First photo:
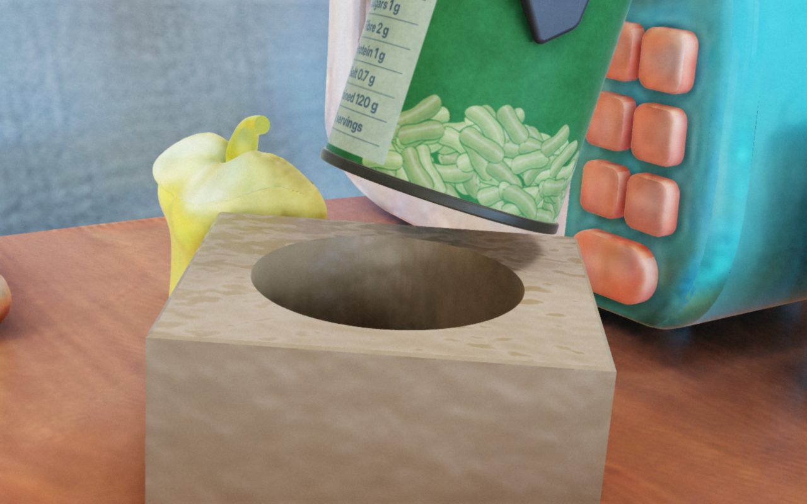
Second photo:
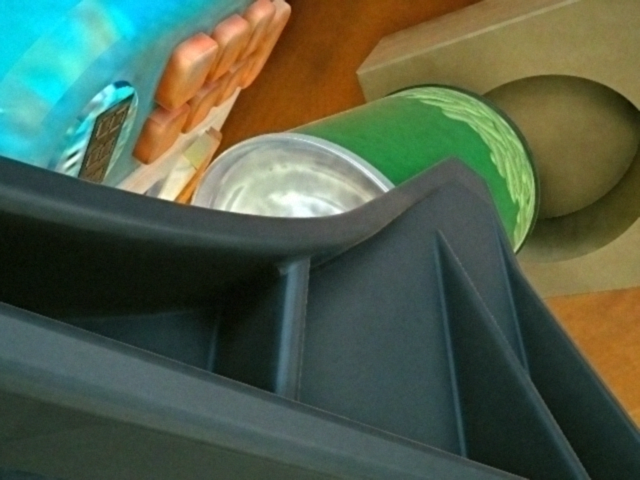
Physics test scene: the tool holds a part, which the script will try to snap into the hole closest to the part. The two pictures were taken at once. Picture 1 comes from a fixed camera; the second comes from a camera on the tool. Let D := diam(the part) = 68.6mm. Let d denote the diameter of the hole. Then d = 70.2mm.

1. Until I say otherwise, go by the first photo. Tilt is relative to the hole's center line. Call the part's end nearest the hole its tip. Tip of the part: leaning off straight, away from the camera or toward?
Toward

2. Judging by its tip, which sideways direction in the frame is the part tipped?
Left

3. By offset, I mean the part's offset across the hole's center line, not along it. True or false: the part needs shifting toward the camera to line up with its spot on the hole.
True

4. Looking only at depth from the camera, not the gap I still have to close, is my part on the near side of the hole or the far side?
It's on the far side.

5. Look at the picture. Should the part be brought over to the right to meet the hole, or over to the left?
left

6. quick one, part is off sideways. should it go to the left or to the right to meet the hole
to the left

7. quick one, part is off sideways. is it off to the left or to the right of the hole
to the right
